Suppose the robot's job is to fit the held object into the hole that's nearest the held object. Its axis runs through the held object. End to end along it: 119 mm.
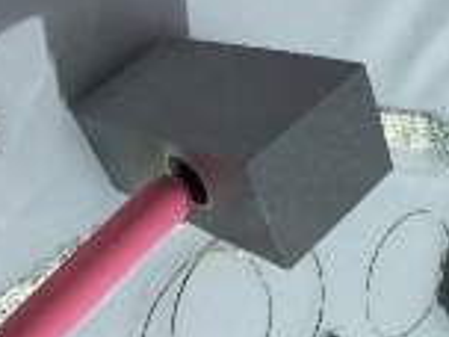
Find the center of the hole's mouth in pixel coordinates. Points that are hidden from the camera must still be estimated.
(187, 180)

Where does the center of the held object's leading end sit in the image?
(182, 184)

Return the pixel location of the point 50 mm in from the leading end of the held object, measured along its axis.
(42, 322)

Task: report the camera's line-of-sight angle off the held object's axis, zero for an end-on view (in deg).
61.0 degrees

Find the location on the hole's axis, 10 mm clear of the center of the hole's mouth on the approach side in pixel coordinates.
(159, 204)

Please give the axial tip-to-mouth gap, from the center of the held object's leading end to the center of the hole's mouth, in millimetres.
1.9 mm

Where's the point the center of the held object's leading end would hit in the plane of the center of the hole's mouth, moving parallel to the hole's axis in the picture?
(187, 180)

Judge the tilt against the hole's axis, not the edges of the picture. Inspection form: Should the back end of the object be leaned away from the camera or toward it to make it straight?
The back end should be leaned 7.6° away from the camera.

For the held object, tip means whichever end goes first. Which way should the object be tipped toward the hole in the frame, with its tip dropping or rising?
dropping

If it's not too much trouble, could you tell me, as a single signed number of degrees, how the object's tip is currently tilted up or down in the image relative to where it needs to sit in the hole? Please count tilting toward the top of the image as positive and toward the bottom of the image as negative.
+4.3°
